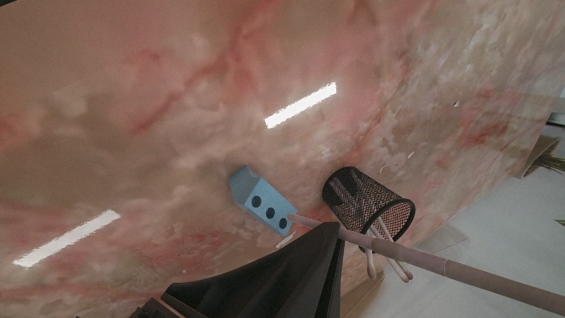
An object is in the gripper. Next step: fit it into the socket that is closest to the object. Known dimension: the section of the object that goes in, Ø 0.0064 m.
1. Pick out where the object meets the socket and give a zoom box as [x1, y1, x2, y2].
[240, 160, 340, 260]
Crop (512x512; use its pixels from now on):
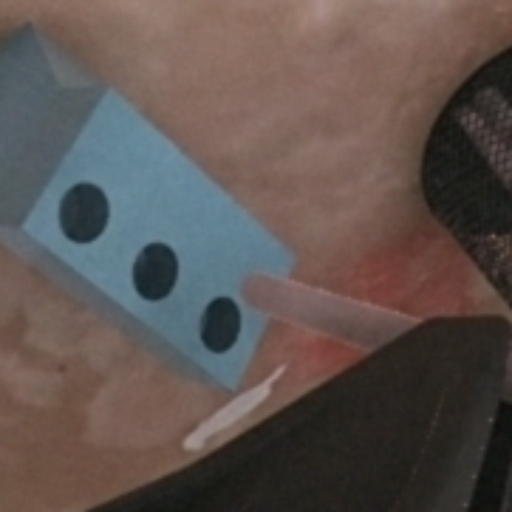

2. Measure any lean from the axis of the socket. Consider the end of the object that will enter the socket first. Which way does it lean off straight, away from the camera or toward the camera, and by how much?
Away from the camera, 4°

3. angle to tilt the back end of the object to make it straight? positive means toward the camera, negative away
-4°

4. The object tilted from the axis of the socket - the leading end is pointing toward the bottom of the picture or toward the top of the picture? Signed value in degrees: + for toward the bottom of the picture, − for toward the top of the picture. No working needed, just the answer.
-5

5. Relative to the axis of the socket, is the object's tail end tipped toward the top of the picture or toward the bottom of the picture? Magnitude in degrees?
5 deg down

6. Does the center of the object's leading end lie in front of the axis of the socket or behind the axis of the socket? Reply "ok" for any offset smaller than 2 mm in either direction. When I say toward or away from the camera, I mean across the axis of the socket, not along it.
In front

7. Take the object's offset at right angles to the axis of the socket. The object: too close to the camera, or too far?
Too close
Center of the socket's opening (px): [155, 271]
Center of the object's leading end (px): [247, 288]
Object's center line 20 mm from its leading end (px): [325, 313]
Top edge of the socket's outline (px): [161, 242]
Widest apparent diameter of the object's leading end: 33 px
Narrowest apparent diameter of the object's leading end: 24 px
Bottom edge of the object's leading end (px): [244, 304]
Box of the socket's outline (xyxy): [132, 241, 178, 301]
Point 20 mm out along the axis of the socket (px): [221, 283]
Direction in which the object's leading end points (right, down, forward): [-0.58, 0.05, 0.82]
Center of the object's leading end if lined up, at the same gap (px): [265, 291]
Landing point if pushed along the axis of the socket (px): [138, 268]
